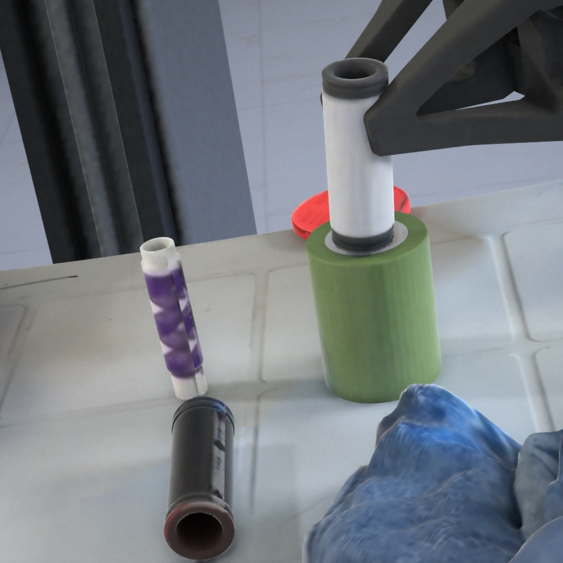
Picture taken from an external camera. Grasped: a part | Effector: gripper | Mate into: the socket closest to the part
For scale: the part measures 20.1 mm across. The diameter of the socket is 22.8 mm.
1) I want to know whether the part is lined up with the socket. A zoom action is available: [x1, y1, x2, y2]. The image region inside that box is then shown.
[220, 0, 520, 300]
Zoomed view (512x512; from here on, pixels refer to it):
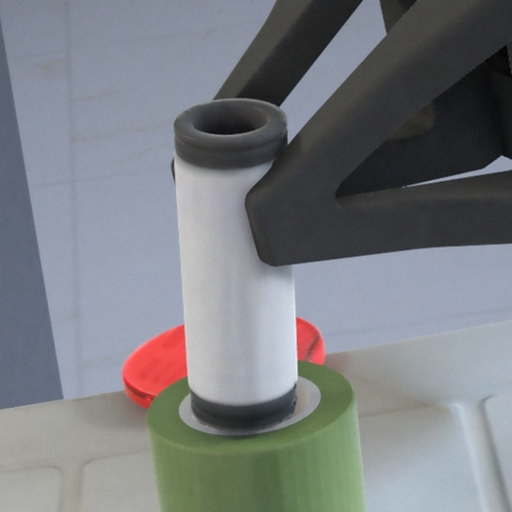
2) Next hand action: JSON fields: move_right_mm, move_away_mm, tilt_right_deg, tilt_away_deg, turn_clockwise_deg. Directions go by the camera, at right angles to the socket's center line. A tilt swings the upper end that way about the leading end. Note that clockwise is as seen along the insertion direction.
{"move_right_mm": 1.1, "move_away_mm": 5.5, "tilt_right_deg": -4, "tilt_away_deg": 4, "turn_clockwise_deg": 0}
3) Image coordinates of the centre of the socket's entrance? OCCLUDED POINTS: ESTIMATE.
(249, 402)
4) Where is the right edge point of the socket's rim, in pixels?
(310, 395)
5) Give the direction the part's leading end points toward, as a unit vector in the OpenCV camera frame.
[0.07, 0.85, 0.51]
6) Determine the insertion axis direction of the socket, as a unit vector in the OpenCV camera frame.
[0.14, 0.88, 0.45]
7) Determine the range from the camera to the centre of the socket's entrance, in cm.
43.4 cm
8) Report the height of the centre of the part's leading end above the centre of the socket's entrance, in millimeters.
2 mm
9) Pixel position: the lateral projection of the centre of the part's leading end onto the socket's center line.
(248, 393)
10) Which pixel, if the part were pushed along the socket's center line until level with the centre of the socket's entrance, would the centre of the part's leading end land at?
(245, 416)
